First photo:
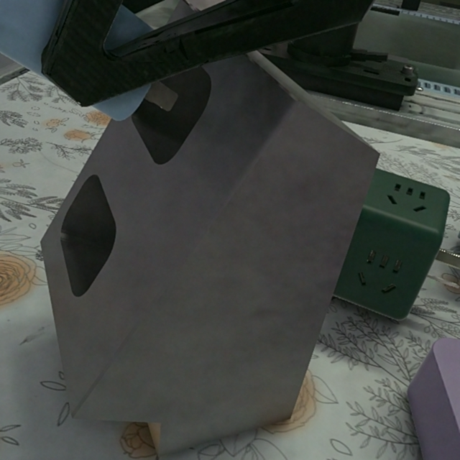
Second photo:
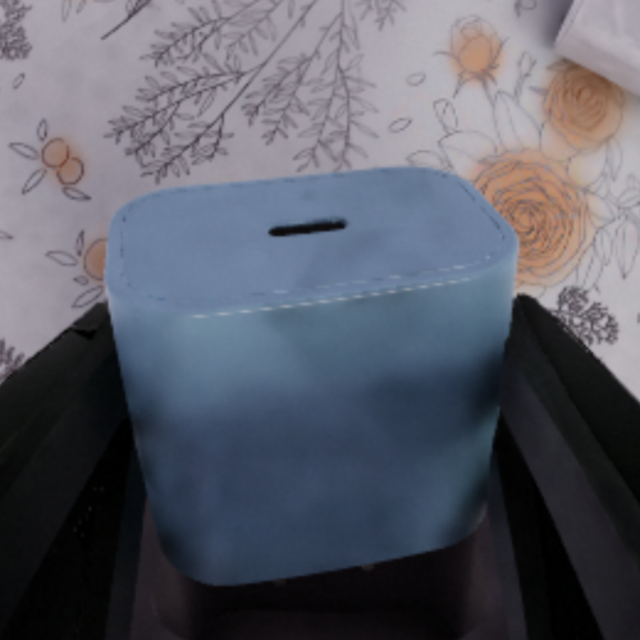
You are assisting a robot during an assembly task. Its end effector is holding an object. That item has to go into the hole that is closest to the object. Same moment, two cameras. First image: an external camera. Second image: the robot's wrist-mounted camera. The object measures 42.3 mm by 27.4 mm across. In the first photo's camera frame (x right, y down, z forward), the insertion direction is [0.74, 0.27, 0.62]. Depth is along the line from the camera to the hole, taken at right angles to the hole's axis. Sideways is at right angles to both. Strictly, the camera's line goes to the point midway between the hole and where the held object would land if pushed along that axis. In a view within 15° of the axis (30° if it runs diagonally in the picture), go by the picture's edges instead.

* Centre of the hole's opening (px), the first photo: [167, 100]
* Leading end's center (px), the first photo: [165, 99]
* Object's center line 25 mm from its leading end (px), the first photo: [100, 55]
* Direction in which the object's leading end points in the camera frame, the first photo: [0.68, 0.35, 0.64]
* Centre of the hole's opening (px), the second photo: [320, 567]
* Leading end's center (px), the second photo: [320, 564]
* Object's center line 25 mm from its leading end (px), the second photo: [315, 448]
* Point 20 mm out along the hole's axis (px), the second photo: [315, 468]
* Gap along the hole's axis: 0.6 mm
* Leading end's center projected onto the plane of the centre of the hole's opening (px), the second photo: [320, 567]
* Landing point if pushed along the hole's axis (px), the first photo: [166, 100]
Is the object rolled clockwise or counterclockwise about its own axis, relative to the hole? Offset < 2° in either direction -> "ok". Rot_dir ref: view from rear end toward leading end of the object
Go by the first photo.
Counterclockwise
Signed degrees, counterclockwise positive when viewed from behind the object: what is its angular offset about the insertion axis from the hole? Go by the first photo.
+14
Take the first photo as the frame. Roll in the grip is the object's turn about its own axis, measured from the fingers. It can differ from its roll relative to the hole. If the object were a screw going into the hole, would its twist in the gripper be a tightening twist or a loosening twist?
It would be a loosening twist of 13 degrees.
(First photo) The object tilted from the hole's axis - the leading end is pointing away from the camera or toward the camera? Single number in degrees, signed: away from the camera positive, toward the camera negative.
1
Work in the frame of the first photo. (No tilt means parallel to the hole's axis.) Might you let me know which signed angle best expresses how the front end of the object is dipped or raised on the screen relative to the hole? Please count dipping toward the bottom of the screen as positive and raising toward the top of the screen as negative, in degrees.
+5°
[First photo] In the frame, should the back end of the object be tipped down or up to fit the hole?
down
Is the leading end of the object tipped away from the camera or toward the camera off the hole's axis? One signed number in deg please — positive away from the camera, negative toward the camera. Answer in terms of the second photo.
6
